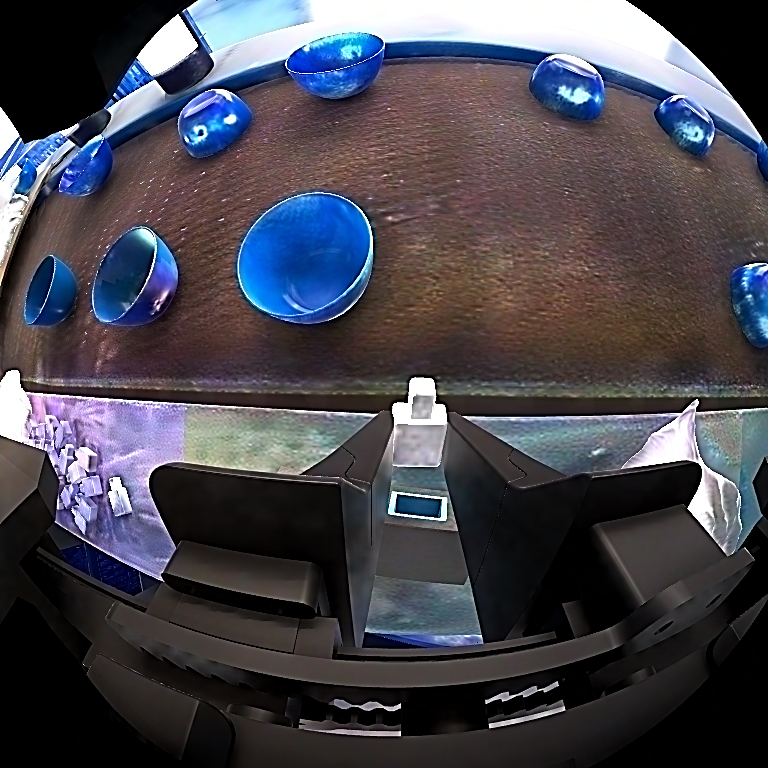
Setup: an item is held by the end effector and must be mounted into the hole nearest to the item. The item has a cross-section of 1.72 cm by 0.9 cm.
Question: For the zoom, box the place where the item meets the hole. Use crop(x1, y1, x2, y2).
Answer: crop(300, 320, 510, 530)
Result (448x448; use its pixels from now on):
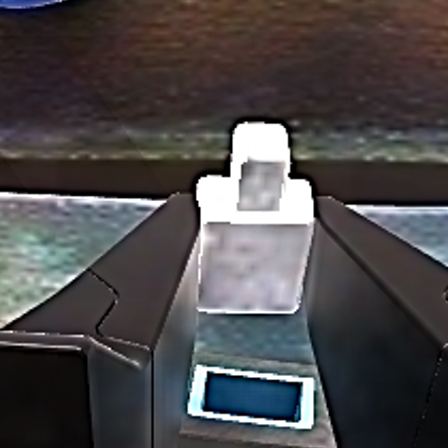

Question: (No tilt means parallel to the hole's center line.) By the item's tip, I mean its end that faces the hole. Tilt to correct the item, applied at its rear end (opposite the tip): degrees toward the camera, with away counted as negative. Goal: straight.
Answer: -9°

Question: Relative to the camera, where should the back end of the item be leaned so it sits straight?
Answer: Away from the camera

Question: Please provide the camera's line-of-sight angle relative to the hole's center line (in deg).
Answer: 41 deg

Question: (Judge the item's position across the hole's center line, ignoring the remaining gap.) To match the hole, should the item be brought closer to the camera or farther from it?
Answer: Closer

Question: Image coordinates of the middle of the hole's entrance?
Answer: (252, 396)

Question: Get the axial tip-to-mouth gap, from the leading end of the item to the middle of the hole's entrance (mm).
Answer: 22 mm

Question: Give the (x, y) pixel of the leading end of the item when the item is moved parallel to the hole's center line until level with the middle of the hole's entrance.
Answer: (233, 382)

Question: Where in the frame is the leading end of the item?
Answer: (244, 293)

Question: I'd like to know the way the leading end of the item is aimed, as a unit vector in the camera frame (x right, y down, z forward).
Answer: [-0.02, 0.79, 0.61]

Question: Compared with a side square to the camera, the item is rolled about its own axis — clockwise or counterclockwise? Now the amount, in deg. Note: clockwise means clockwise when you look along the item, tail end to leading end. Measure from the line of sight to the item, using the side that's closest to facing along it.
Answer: counterclockwise, 7 deg

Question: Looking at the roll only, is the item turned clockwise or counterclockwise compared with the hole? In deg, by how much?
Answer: counterclockwise, 7 deg

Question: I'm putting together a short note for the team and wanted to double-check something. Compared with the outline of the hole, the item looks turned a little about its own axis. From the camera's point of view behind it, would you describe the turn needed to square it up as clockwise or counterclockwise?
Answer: Clockwise

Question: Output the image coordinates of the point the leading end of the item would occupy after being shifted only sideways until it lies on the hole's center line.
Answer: (266, 308)

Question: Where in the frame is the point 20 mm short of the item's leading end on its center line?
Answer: (255, 206)

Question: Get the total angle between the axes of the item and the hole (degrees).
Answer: 9 deg
